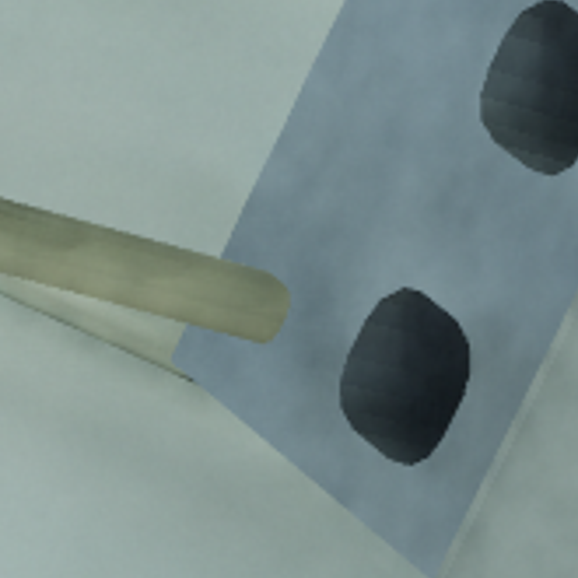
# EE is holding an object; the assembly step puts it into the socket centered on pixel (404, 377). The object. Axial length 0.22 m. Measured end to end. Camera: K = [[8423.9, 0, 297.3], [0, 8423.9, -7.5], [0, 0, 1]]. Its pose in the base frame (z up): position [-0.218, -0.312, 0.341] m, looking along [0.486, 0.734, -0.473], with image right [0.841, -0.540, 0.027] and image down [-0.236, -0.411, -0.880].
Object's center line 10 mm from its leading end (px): (145, 274)
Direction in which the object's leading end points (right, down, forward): [0.73, 0.23, 0.64]
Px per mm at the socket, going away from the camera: 10.6
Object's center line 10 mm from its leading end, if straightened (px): (146, 276)
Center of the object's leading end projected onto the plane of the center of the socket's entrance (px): (335, 326)
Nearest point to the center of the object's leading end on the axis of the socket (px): (331, 358)
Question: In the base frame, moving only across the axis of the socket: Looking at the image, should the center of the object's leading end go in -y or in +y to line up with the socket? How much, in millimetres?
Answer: -y, 7.9 mm
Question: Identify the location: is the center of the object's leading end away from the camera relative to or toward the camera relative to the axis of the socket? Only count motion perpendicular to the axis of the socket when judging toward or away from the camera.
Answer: Away
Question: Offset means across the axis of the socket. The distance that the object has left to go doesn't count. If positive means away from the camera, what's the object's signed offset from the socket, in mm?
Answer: +7.7 mm
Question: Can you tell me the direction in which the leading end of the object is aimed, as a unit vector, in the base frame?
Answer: [0.87, -0.01, -0.49]
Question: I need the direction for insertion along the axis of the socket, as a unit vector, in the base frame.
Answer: [0.88, 0.00, -0.48]
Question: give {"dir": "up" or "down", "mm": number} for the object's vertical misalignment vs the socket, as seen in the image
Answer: {"dir": "up", "mm": 2.1}
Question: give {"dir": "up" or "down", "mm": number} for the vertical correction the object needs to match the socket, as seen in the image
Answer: {"dir": "down", "mm": 2.1}
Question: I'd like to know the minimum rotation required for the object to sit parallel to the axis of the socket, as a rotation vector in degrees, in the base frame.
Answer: [0, 0, 1]
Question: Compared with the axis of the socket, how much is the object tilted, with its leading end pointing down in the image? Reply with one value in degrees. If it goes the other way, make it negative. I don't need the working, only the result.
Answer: +1
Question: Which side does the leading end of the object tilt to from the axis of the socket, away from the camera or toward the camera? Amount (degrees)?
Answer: Toward, 1°
